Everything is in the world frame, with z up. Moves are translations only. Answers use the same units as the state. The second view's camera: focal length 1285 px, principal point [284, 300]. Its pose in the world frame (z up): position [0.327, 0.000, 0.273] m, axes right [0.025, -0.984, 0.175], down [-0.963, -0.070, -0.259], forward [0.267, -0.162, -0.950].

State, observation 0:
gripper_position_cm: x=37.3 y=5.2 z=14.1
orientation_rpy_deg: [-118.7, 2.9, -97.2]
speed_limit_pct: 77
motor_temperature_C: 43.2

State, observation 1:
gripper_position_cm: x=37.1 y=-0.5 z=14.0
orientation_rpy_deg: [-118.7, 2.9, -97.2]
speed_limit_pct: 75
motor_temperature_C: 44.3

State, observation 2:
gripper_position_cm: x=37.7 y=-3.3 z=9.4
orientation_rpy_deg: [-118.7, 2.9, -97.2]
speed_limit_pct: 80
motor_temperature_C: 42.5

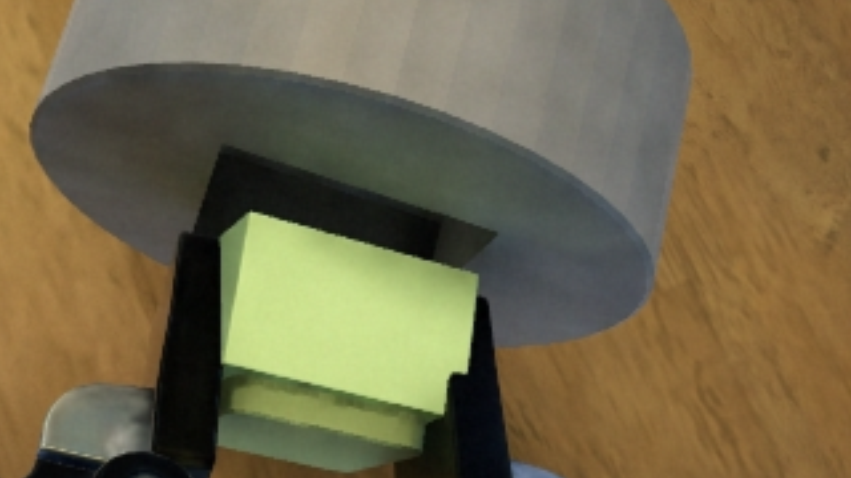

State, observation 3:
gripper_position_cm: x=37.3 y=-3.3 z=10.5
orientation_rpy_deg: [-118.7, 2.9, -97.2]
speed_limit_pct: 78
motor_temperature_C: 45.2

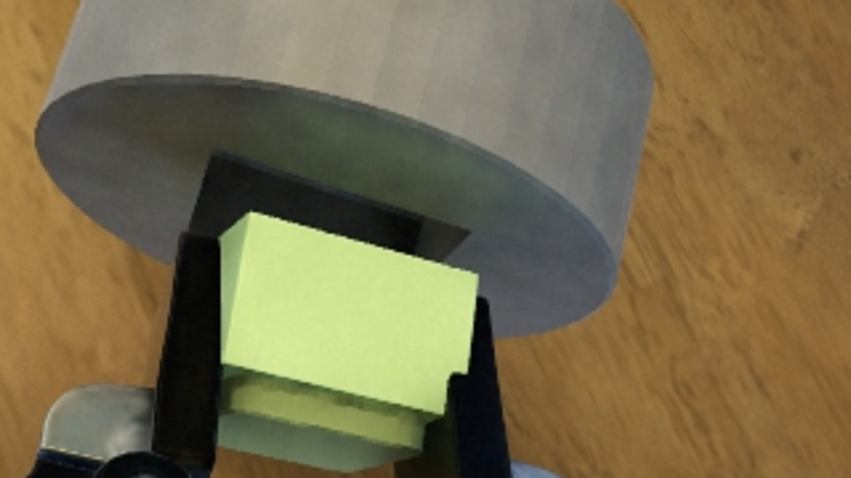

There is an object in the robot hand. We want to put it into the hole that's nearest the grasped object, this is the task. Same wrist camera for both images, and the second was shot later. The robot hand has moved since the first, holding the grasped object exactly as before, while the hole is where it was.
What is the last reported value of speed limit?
78%
